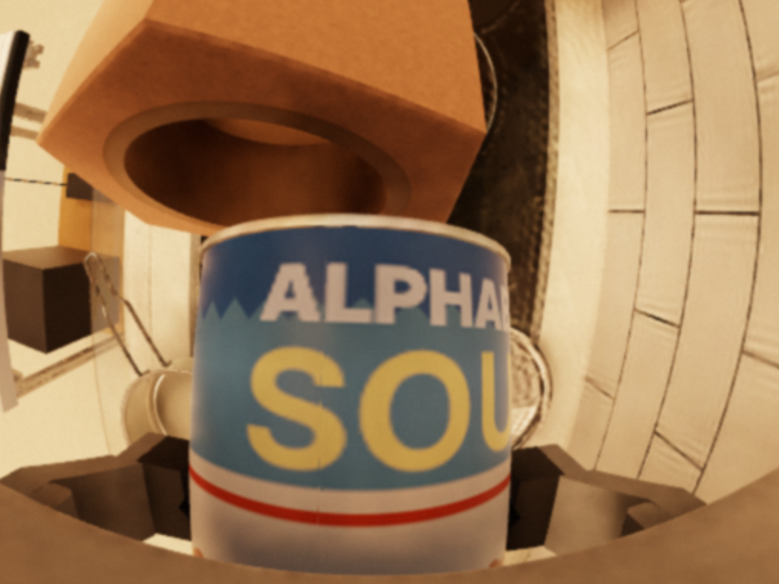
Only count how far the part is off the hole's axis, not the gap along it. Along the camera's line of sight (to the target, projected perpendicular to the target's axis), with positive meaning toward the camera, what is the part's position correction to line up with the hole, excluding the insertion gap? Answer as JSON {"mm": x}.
{"mm": -15.2}
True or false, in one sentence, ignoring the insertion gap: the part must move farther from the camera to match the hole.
True, it must move farther from the camera.
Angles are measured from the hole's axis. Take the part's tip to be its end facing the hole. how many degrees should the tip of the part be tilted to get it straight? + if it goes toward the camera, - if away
+1.5°
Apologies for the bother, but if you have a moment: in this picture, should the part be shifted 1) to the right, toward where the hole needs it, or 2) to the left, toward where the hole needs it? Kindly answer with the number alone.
2
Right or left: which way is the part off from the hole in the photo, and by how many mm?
Right, 25.8 mm
